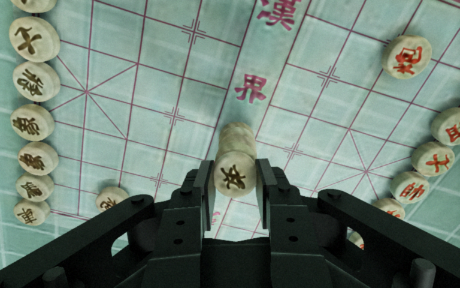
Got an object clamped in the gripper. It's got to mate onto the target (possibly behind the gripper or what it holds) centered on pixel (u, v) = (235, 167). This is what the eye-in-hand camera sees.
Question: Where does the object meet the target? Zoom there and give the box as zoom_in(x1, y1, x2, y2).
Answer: zoom_in(190, 110, 290, 210)
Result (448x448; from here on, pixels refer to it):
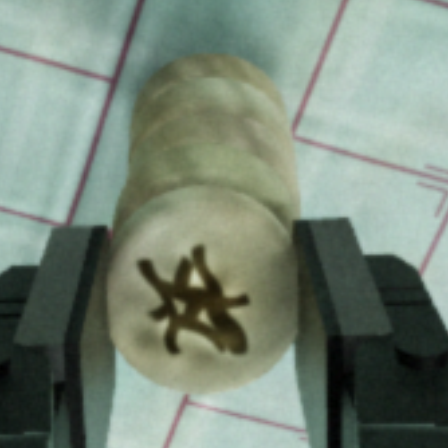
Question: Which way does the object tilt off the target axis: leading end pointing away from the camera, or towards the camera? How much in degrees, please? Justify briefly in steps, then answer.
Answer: If it were straight, the object would be seen about 34° from end-on
It's seen about 19° from end-on
Its rear end leans 34 - 19 = 15° towards the camera, so its leading end points away from the camera
=> 15° away
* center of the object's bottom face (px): [202, 276]
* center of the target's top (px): [204, 256]
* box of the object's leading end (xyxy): [106, 183, 298, 366]
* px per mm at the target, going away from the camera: 6.4
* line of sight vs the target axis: 33°
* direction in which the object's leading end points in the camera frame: [0.01, -0.22, 0.98]
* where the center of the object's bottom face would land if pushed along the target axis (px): [202, 257]
